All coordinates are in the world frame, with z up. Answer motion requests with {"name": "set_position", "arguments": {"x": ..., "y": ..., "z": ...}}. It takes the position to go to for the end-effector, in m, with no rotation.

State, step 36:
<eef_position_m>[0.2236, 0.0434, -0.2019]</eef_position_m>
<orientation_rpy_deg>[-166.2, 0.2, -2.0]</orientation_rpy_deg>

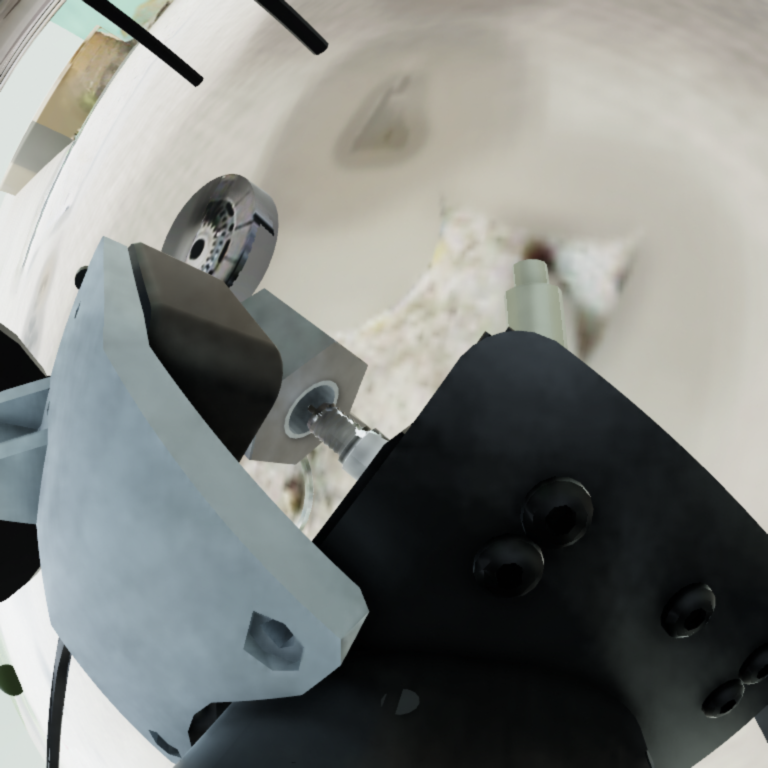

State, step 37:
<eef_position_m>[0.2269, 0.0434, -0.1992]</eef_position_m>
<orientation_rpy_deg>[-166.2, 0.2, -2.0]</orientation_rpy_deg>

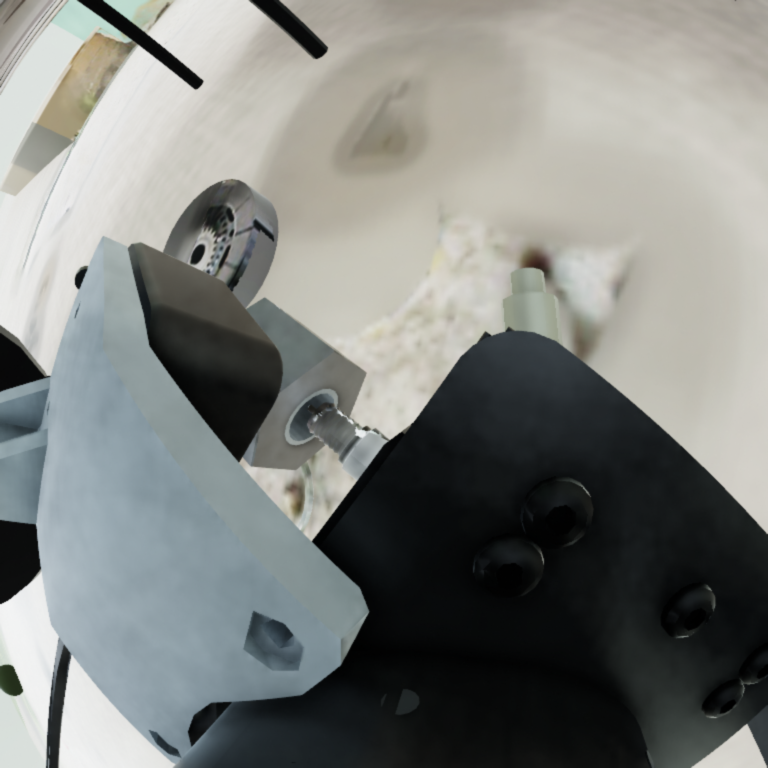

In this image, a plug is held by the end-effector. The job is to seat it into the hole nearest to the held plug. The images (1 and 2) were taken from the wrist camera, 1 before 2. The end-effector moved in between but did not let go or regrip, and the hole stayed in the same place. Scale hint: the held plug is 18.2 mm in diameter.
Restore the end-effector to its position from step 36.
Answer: {"name": "set_position", "arguments": {"x": 0.2236, "y": 0.0434, "z": -0.2019}}
